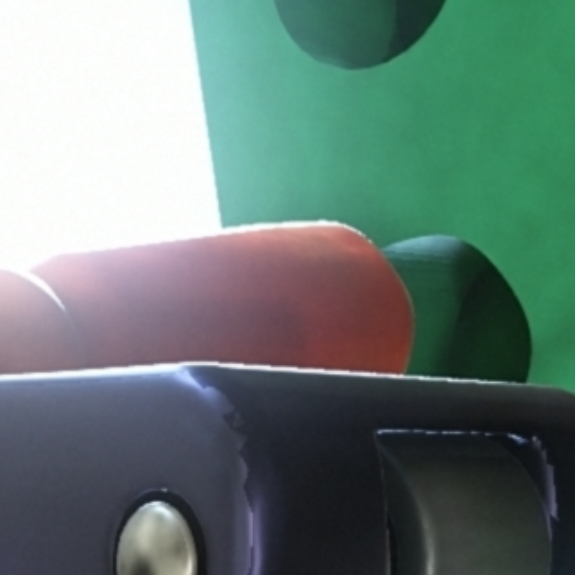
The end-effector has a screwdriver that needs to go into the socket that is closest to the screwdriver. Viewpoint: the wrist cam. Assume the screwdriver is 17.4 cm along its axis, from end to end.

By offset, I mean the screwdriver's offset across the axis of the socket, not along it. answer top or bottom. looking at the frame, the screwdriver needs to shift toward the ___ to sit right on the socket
bottom
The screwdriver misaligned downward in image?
No
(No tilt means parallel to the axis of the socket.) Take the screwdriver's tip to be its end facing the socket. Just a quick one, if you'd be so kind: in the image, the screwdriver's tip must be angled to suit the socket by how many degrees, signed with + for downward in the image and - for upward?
+6°
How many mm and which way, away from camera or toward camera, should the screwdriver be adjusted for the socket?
9.7 mm toward the camera.
